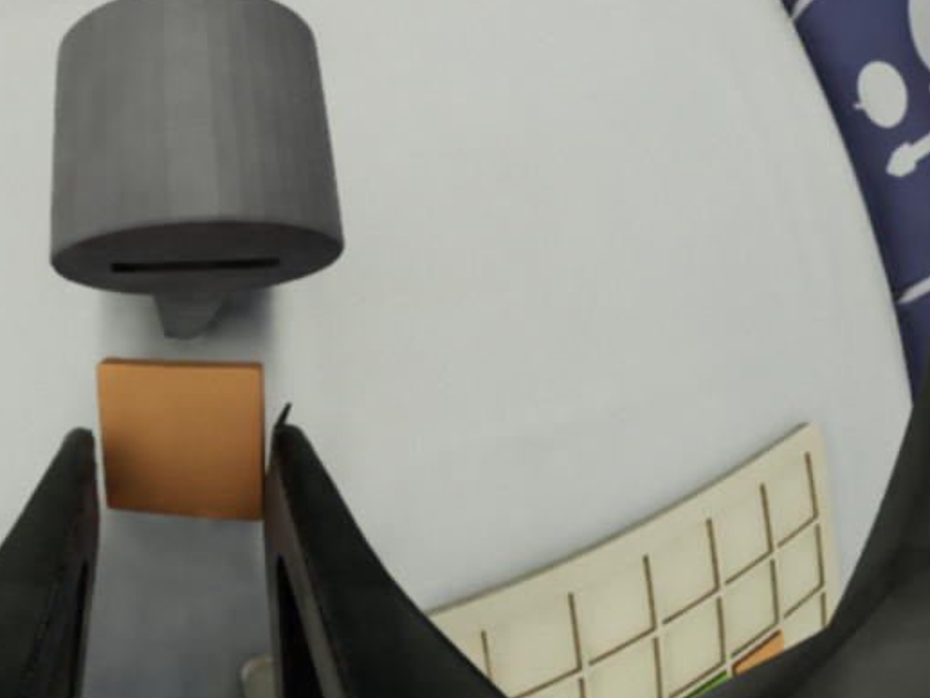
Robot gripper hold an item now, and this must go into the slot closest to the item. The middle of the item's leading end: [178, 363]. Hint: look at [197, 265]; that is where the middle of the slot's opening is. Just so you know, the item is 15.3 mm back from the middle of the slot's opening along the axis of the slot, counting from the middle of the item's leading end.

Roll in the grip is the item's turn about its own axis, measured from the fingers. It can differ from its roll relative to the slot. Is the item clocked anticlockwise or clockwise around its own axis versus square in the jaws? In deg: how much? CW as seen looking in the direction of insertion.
Anticlockwise, 14.5 degrees

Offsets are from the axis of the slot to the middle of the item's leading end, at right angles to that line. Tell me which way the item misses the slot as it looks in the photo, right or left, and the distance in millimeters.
Left, 3.7 millimeters

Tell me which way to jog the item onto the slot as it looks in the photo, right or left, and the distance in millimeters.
Right, 3.7 millimeters
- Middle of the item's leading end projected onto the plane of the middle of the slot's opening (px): [174, 267]

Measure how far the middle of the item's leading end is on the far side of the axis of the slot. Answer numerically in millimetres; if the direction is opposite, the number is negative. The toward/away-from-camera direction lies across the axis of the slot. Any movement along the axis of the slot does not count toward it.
+0.1
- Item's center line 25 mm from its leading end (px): [185, 507]

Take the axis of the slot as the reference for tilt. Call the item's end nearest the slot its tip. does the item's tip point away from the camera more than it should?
no
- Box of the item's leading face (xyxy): [94, 356, 264, 369]

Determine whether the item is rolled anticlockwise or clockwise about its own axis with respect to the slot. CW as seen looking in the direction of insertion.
Anticlockwise

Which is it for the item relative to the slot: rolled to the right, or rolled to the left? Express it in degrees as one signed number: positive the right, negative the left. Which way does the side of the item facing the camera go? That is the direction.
-17.3
